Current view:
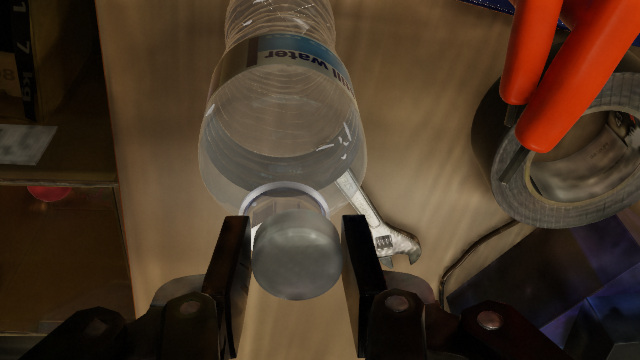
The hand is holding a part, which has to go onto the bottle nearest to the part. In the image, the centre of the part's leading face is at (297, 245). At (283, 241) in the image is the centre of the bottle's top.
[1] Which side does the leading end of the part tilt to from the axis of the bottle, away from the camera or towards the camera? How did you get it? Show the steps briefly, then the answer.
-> Leading end at (297, 245)
10 mm back along its center line: (296, 267)
If it were straight, that would be at (297, 270)
The difference has a component of 2.8 px towards the camera
At about 2.35 px/mm, that's 2.8 / 2.35 = 1.2 mm
Its rear end leans asin(1.2 / 10) = 7° that way, so its leading end points away from the camera
So: away
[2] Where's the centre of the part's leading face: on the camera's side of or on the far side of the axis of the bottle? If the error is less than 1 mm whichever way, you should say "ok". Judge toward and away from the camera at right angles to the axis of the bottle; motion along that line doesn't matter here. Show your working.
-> Leading end at (297, 245), bottle at (283, 241)
Gap along the axis ≈ 3.4 mm
Pushed straight on, it lands at (296, 237)
Its miss has a component of 4.2 px towards the camera
Scale that way ≈ 2.3 px/mm
Offset = 4.2 / 2.3 = 1.8 mm
So: camera's side
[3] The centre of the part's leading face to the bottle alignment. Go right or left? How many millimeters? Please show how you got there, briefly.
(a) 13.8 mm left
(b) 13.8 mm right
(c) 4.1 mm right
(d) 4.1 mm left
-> Leading end at (297, 245), bottle at (283, 241)
Gap along the axis ≈ 3.4 mm
Pushed straight on, it lands at (296, 237)
Its miss has a component of 13.5 px right
Scale that way ≈ 3.26 px/mm
Offset = 13.5 / 3.26 = 4.1 mm
So: d
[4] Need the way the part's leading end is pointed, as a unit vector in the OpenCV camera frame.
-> [-0.04, -0.53, 0.85]
